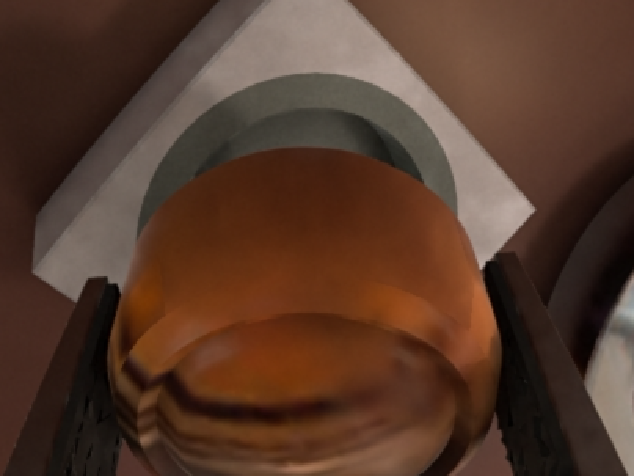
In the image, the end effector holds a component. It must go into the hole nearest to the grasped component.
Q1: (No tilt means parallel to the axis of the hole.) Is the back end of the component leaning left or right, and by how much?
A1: Left, 16.1°
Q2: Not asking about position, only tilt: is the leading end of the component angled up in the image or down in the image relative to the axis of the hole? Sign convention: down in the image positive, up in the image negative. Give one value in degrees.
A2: -13.5
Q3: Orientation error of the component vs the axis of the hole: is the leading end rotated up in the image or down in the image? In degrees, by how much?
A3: up, 13.5°
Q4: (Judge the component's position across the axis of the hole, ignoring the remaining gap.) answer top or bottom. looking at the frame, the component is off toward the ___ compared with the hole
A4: top
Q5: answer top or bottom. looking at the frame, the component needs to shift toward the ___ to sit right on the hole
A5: bottom
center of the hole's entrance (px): (306, 242)
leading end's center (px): (303, 284)
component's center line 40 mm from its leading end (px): (306, 444)
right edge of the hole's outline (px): (429, 227)
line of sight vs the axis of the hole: 28.4°
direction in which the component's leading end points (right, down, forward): [-0.02, -0.64, 0.77]
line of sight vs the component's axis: 39.5°
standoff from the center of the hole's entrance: 38.1 mm
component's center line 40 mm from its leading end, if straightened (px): (380, 393)
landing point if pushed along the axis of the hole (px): (256, 219)
